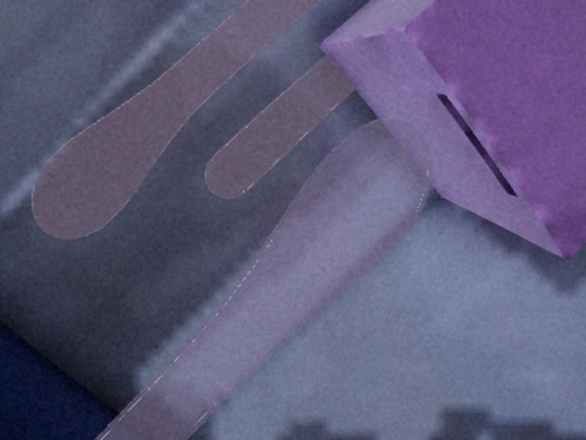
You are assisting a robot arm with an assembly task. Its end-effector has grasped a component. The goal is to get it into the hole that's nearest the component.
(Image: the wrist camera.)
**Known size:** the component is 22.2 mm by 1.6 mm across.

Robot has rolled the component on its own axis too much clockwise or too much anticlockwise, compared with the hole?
clockwise

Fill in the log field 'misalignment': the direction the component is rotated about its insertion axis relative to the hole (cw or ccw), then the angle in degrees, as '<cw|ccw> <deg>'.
cw 12

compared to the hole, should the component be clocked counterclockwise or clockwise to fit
counterclockwise

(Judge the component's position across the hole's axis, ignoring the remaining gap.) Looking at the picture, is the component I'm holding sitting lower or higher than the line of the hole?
higher

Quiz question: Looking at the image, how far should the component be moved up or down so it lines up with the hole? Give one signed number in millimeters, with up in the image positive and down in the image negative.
-8 mm

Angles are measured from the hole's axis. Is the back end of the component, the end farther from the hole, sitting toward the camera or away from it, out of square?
Toward the camera

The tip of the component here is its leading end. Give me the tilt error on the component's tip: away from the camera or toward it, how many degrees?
Away from the camera, 18°

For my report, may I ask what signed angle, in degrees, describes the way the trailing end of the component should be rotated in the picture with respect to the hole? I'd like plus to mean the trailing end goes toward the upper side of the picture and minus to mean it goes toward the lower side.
+5°

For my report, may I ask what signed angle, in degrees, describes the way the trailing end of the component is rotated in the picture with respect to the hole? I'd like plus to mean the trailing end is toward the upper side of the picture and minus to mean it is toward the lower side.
-5°
